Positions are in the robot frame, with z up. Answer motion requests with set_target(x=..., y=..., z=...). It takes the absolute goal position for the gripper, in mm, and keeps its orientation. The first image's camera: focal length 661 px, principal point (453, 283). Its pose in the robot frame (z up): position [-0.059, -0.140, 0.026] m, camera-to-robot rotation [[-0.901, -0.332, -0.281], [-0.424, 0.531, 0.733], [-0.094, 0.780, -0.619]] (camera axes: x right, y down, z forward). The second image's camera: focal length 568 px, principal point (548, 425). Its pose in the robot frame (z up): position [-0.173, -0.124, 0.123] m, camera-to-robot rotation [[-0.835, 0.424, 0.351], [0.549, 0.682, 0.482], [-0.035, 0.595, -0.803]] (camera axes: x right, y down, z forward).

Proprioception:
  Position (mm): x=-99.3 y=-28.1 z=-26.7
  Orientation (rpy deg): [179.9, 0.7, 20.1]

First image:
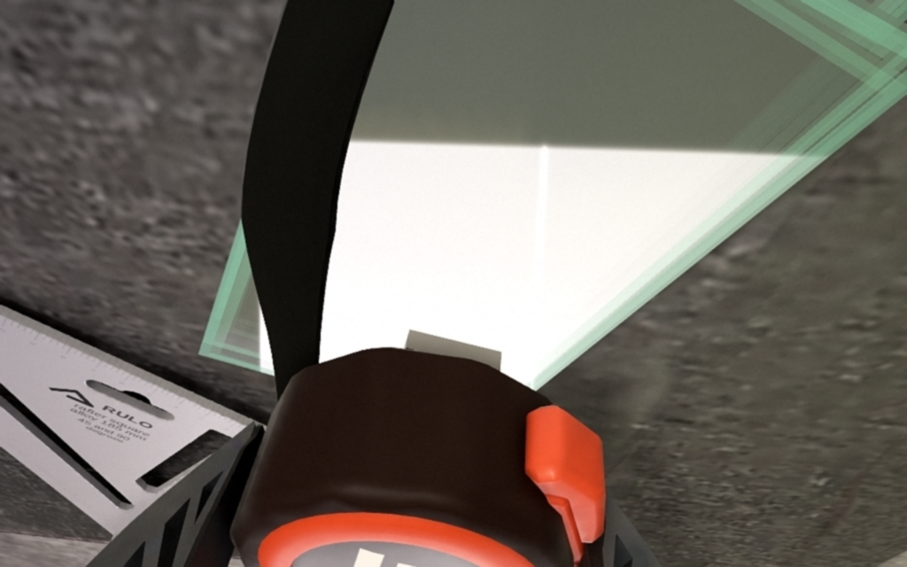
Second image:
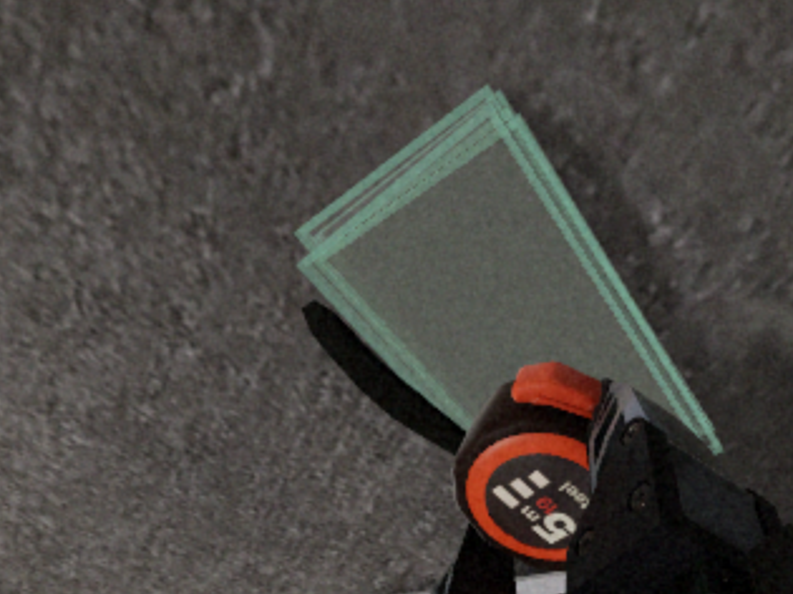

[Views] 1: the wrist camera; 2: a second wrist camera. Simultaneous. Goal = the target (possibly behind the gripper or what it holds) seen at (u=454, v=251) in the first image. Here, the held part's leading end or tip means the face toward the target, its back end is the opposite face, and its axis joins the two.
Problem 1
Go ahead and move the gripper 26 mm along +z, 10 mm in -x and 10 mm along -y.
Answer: set_target(x=-109.3, y=-38.1, z=-0.7)
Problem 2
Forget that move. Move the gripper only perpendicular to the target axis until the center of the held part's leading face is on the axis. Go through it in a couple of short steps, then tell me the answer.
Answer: Now at x=-99.3 y=-28.1 z=-26.7
Move by x=-15.0 y=2.3 z=0.0
x: -99.3 - 15.0 = -114.3
y: -28.1 + 2.3 = -25.8
z: -26.7 + 0.0 = -26.7
Answer: set_target(x=-114.3, y=-25.8, z=-26.7)
